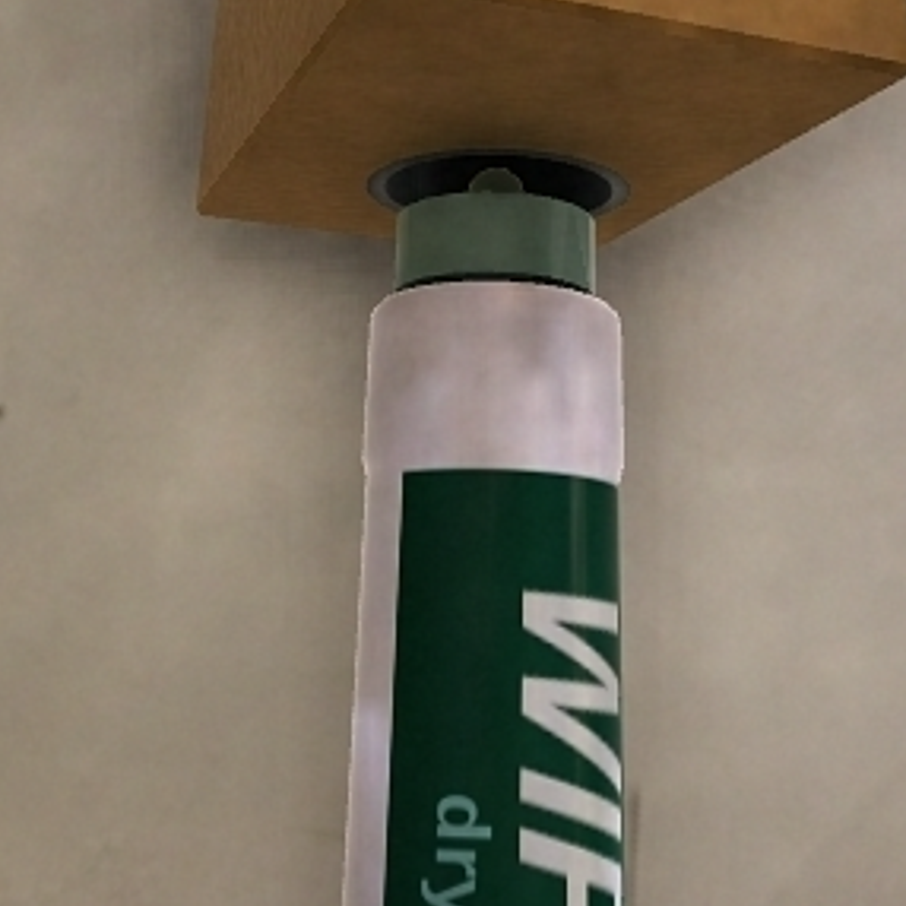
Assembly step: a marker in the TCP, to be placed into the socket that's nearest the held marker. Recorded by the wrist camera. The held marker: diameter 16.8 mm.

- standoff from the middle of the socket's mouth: 1.3 mm
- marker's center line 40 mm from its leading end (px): (483, 818)
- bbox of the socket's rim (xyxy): [384, 154, 612, 223]
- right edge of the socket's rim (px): (612, 194)
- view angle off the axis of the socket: 73 degrees
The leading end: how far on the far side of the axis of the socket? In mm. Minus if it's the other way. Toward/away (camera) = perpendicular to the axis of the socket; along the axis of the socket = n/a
-9.3
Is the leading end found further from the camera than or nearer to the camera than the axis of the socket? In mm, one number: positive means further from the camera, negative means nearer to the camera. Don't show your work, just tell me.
-9.3
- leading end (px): (496, 169)
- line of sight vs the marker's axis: 71 degrees
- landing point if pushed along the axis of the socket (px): (496, 151)
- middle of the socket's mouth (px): (498, 191)
